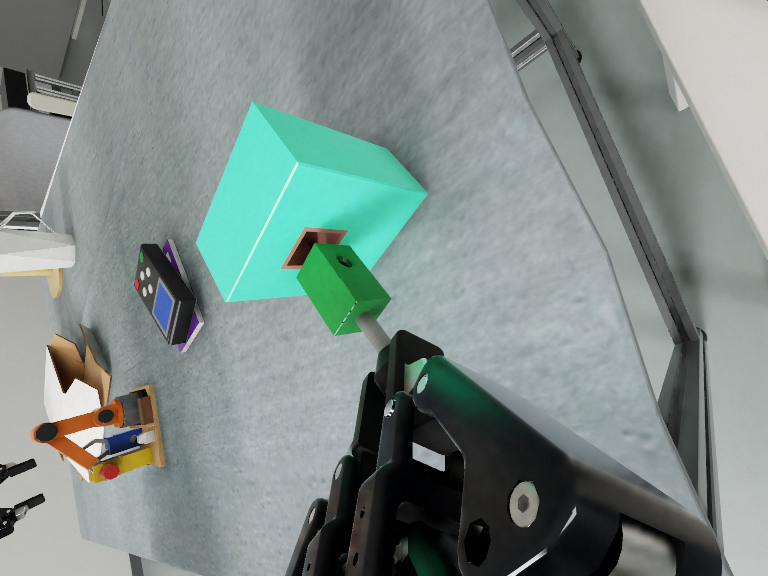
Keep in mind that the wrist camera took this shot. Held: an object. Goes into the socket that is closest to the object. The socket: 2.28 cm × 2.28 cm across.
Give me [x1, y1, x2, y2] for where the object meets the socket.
[250, 200, 430, 380]
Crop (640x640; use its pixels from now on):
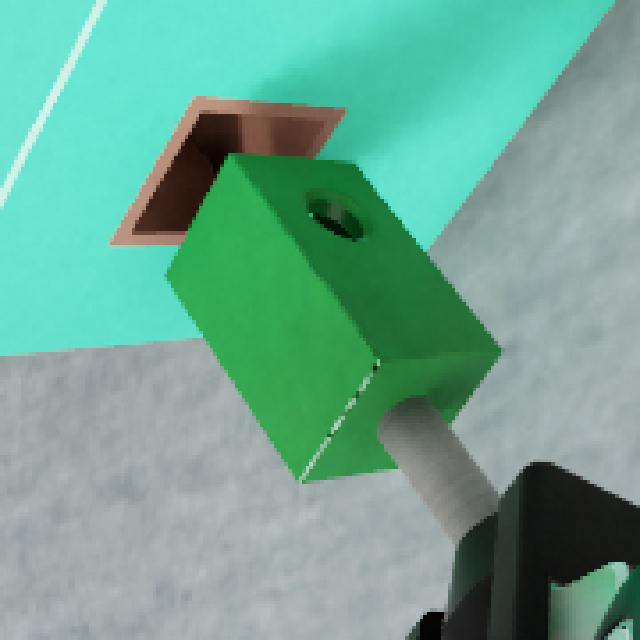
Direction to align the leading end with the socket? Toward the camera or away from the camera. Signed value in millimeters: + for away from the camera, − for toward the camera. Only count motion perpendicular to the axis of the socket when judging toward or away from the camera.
0.2
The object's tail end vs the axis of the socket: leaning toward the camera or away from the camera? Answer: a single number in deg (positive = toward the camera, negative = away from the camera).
5
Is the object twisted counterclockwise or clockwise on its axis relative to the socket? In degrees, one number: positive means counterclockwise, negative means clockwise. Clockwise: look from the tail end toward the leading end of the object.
0
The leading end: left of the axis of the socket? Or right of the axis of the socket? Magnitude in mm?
0.2 mm right
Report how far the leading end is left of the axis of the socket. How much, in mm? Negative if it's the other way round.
-0.2
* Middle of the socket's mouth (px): (230, 176)
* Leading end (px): (259, 217)
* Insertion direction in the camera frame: [-0.54, -0.74, 0.40]
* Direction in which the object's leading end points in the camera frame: [-0.55, -0.69, 0.47]
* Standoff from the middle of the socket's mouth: 8.5 mm
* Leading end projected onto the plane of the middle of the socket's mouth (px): (230, 174)
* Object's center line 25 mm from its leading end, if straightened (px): (351, 353)
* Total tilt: 5 deg
